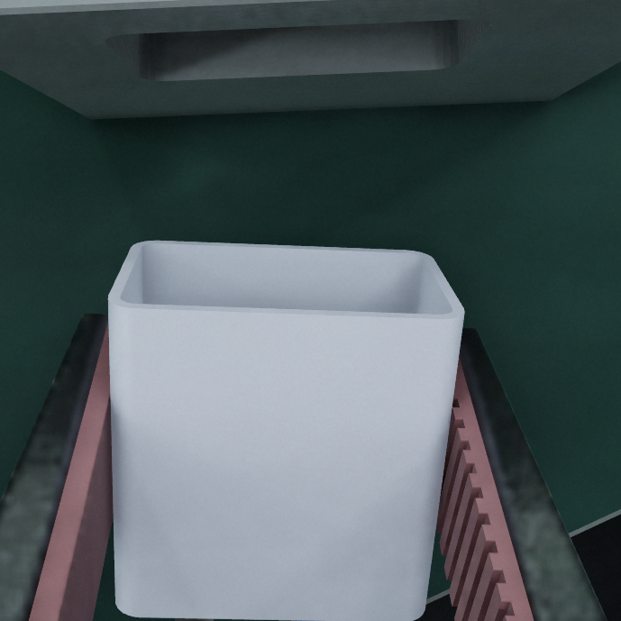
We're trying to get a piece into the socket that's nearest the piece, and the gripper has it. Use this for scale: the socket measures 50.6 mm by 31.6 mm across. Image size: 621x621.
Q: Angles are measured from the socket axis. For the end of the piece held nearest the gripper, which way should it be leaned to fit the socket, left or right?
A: right
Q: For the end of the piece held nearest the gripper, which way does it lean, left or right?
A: left
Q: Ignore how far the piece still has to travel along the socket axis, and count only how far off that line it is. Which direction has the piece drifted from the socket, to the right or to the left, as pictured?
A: It has drifted to the left.
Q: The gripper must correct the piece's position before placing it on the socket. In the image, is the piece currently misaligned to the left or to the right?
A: To the left
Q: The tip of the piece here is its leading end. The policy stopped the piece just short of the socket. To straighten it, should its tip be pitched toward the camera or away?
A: Its tip should be pitched away from the camera.
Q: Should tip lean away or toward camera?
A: away
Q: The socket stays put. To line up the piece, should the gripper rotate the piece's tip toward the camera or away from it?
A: Rotate the tip 17° away from the camera.
